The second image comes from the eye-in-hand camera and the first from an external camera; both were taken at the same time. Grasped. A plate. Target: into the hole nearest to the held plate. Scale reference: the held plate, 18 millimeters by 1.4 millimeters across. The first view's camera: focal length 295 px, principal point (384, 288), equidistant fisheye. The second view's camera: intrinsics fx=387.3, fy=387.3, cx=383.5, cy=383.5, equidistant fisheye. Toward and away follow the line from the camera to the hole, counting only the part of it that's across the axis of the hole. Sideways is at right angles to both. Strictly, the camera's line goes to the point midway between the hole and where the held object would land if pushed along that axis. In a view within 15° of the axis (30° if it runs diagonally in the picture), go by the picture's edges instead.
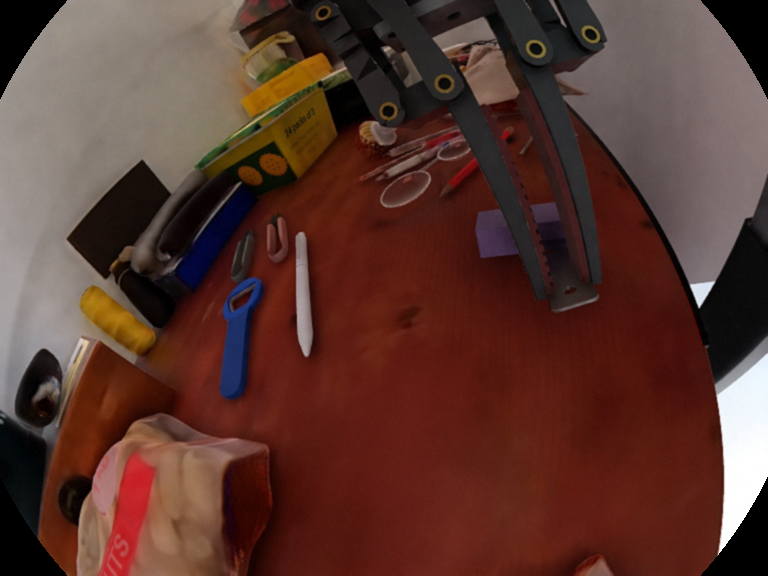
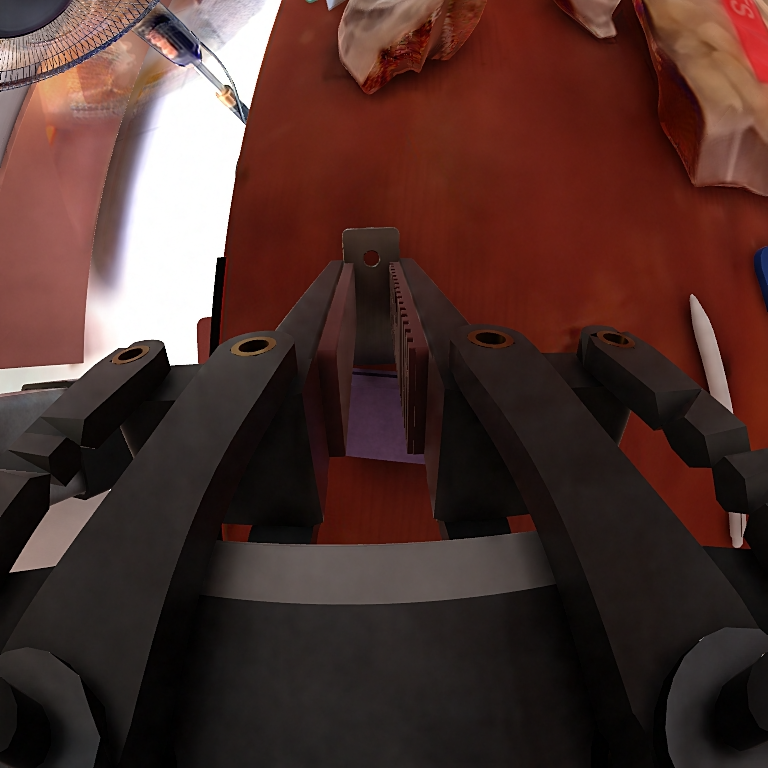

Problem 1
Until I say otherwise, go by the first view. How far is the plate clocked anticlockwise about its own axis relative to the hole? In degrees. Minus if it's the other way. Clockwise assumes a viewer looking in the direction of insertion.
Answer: 12
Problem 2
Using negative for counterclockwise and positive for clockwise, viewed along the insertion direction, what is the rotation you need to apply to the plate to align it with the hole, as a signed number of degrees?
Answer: +12°
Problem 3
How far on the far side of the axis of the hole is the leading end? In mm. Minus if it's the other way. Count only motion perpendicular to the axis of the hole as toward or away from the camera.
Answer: 5.1
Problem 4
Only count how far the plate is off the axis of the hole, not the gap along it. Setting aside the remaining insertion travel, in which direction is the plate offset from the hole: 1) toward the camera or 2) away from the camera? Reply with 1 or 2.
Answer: 2
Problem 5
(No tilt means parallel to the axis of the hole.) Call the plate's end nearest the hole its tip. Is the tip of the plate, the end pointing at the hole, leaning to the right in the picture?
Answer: No
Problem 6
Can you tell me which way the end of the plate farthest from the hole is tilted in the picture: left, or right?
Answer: Right
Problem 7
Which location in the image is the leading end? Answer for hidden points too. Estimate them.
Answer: (552, 253)
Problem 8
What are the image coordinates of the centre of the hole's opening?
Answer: (548, 242)
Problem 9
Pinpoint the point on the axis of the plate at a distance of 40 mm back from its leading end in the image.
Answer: (571, 294)
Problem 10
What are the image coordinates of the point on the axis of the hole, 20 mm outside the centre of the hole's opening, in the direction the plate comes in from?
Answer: (555, 262)
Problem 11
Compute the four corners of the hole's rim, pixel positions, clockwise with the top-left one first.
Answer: (528, 241), (567, 237), (567, 243), (529, 246)
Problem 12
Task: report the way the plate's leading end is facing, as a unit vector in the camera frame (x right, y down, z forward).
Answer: [0.33, -0.46, 0.82]
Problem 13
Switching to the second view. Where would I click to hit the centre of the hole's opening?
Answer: (376, 374)
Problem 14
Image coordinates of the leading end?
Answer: (375, 364)
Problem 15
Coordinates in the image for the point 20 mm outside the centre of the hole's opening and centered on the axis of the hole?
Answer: (377, 319)
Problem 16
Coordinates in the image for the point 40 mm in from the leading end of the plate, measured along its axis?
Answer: (371, 252)
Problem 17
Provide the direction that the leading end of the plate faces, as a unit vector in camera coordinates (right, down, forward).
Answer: [0.03, 0.87, 0.49]
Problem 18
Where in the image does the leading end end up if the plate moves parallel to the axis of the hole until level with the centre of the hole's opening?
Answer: (375, 369)
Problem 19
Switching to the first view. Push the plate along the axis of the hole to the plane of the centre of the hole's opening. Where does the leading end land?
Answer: (551, 251)
